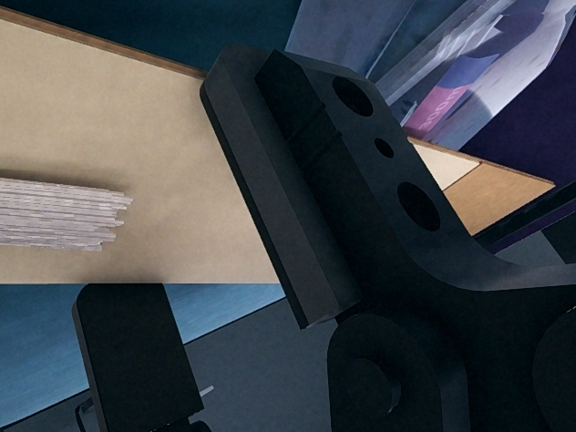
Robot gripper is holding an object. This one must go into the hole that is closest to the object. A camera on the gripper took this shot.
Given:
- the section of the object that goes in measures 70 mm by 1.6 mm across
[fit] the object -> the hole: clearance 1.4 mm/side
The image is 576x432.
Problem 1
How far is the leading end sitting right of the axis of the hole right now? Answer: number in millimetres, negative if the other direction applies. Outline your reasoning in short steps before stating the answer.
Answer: Leading end at [461, 240], hole at [497, 233]
Gap along the axis ≈ 10.3 mm
Pushed straight in, it lands at [468, 237]
Its miss has a component of 28.8 px left
Scale that way ≈ 2.96 px/mm
Offset = 28.8 / 2.96 = 9.7 mm
So: -9.7

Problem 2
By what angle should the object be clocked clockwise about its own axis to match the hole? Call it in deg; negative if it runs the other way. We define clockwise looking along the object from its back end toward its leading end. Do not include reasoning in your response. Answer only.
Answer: -1

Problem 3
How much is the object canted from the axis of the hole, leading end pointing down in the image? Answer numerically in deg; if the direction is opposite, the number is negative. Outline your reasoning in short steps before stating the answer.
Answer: Leading end at [461, 240]
50 mm back along its center line: [365, 229]
If it were straight, that would be at [412, 259]
The difference has a component of 25.3 px up in the image
At about 3.68 px/mm, that's 25.3 / 3.68 = 6.9 mm
Its back end leans asin(6.9 / 50) = 8° that way, so its leading end points down in the image
So: +8

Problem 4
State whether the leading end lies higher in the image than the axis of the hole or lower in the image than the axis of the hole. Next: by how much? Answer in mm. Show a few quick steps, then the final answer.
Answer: Leading end at [461, 240], hole at [497, 233]
Gap along the axis ≈ 10.3 mm
Pushed straight in, it lands at [468, 237]
Its miss has a component of 6.0 px down in the image
Scale that way ≈ 2.73 px/mm
Offset = 6.0 / 2.73 = 2.2 mm
So: Lower, 2.2 mm

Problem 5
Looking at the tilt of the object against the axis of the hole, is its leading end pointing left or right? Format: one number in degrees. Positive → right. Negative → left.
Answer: +17
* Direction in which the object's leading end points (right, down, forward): [0.79, 0.10, 0.61]
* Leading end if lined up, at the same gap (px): [491, 235]
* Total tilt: 19°
